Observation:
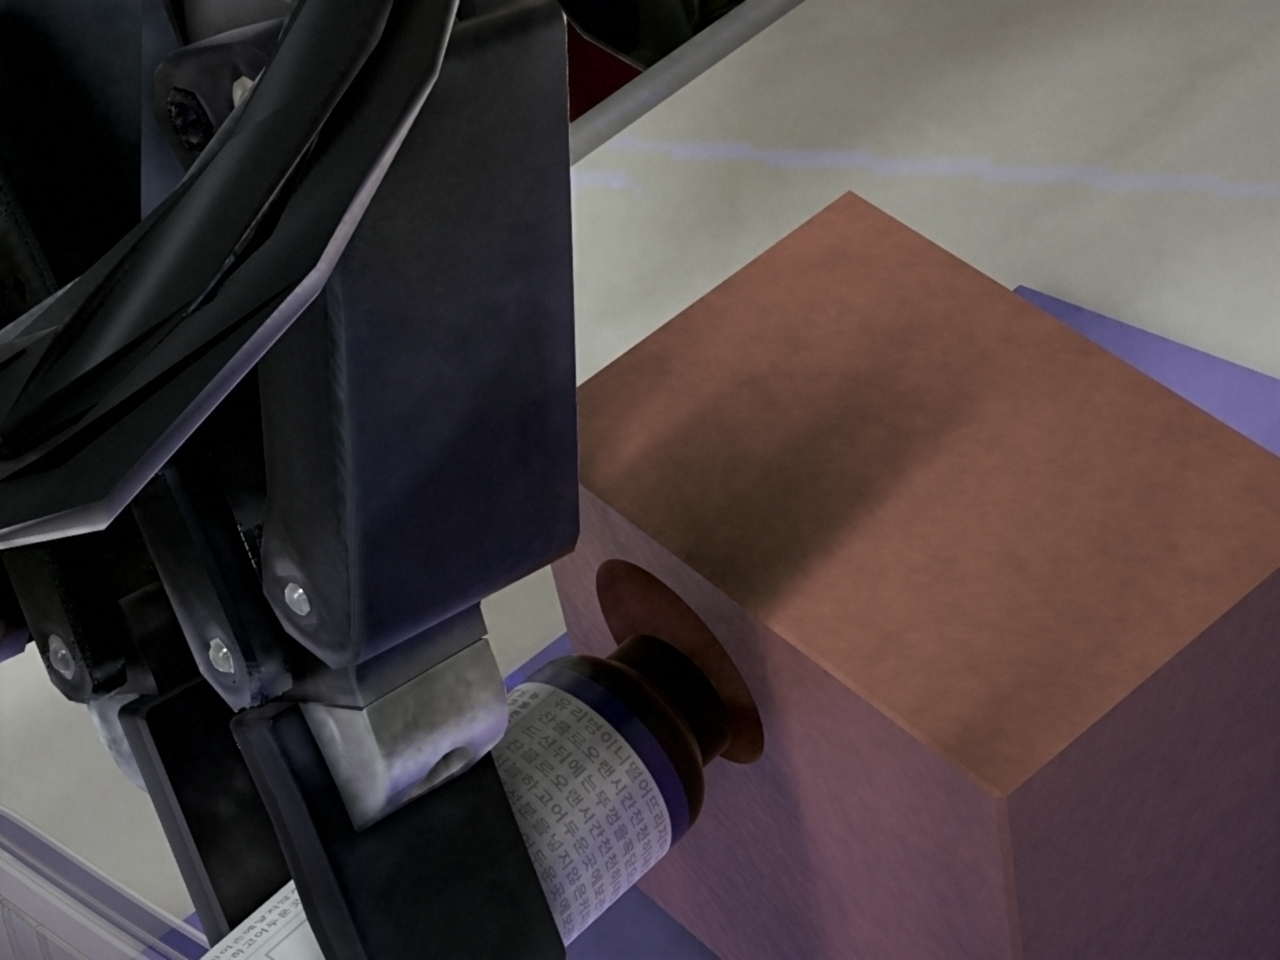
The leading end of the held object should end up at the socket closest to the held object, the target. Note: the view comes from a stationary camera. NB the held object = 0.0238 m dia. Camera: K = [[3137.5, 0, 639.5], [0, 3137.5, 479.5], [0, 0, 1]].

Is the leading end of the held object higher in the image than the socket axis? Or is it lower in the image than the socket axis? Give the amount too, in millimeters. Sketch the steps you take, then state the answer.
Leading end at [675, 694], socket at [678, 662]
Gap along the axis ≈ 2.4 mm
Pushed straight in, it lands at [692, 681]
Its miss has a component of 23.2 px down in the image
Scale that way ≈ 9.19 px/mm
Offset = 23.2 / 9.19 = 2.5 mm
Answer: Lower, 2.5 mm
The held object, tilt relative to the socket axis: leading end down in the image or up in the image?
Up
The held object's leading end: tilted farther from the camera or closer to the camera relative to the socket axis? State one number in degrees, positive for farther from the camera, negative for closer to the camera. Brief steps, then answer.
Leading end at [675, 694]
20 mm back along its center line: [550, 806]
If it were straight, that would be at [536, 803]
The difference has a component of 7.1 px closer to the camera
At about 2.72 px/mm, that's 7.1 / 2.72 = 2.6 mm
Its back end leans asin(2.6 / 20) = 7° that way, so its leading end points farther from the camera
Answer: 7
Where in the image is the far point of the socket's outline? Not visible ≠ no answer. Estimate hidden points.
[645, 688]
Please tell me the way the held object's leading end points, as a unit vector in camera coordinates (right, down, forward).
[0.67, -0.56, 0.49]
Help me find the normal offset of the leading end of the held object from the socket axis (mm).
2.6 mm
